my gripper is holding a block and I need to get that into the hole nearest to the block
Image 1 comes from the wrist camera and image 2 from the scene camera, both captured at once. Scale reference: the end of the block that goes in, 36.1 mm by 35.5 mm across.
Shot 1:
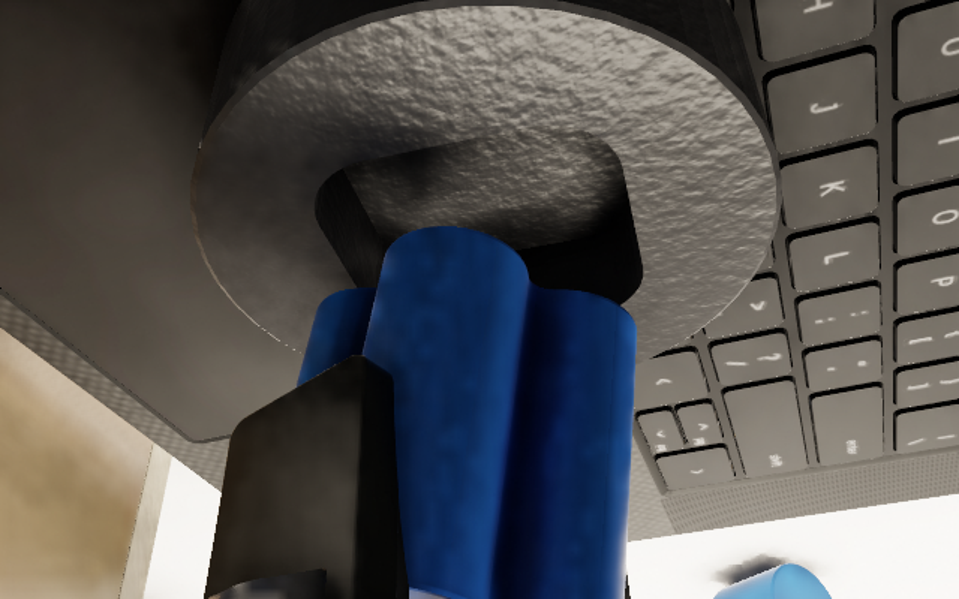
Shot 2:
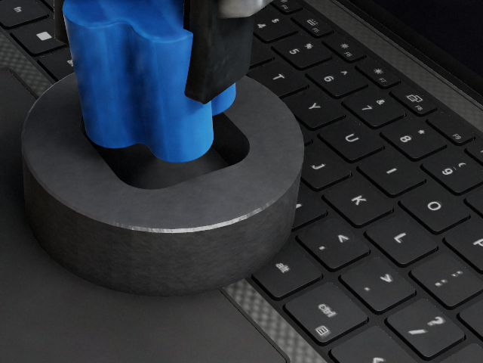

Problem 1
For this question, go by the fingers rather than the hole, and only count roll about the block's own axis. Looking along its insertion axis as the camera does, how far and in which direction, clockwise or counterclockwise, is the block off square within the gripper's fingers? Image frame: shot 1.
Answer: It's 14° counterclockwise off square in the fingers.
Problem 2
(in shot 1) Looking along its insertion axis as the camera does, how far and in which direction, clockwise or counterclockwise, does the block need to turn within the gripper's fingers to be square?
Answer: It needs to turn 14° clockwise in the fingers.
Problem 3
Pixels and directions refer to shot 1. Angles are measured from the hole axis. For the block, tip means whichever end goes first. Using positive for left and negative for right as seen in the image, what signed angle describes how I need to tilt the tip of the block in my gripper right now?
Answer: 8°
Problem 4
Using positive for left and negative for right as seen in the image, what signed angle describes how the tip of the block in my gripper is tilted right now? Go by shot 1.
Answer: -8°
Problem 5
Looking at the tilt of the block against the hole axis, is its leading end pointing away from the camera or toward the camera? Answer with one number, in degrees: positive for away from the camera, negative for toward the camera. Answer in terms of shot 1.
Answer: -4
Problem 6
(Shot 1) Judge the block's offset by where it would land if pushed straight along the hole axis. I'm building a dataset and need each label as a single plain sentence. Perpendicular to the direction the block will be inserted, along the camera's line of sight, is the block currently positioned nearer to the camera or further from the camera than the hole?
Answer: It is positioned further from the camera.
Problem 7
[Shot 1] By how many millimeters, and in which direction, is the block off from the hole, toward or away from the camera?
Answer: 3.0 mm away from the camera
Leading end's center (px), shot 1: (472, 324)
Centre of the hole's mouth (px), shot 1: (486, 247)
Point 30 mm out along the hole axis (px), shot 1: (491, 441)
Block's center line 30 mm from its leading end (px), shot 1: (439, 544)
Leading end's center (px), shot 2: (161, 110)
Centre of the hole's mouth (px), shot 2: (164, 134)
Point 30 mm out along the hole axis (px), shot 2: (168, 44)
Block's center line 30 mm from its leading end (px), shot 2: (152, 23)
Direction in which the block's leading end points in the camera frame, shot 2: [0.03, 0.68, 0.73]
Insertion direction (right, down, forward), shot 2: [-0.08, 0.76, 0.65]
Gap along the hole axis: 10.9 mm
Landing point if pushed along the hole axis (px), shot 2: (160, 141)
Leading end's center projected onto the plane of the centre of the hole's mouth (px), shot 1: (471, 261)
